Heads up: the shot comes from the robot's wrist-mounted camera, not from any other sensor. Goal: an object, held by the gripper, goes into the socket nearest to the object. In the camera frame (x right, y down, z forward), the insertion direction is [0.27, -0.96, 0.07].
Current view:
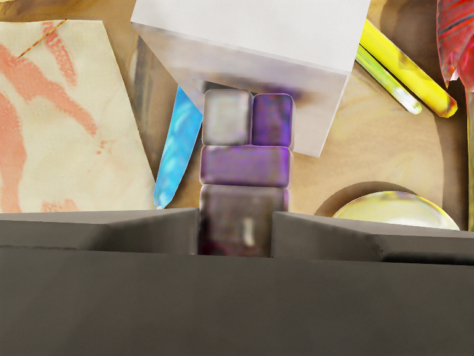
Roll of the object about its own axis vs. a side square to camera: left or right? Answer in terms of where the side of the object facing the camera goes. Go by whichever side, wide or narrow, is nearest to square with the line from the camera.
Left
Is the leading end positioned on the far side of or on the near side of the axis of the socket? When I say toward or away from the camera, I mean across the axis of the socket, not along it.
Near side
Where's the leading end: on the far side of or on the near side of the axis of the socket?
Near side
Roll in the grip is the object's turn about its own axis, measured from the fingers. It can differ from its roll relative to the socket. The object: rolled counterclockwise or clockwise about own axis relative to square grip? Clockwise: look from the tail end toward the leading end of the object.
Counterclockwise
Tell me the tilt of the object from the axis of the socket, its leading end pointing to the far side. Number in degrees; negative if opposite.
0
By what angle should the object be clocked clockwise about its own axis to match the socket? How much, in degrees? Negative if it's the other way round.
5
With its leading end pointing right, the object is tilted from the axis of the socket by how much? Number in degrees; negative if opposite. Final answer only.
-13
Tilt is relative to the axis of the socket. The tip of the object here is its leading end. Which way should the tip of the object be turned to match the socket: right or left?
Right
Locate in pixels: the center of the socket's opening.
(239, 96)
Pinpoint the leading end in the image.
(250, 93)
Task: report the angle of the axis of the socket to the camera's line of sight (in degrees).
76
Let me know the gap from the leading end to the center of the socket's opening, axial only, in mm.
2
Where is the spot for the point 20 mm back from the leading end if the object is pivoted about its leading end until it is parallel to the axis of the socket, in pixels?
(228, 170)
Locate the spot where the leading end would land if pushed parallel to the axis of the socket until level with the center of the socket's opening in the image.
(251, 87)
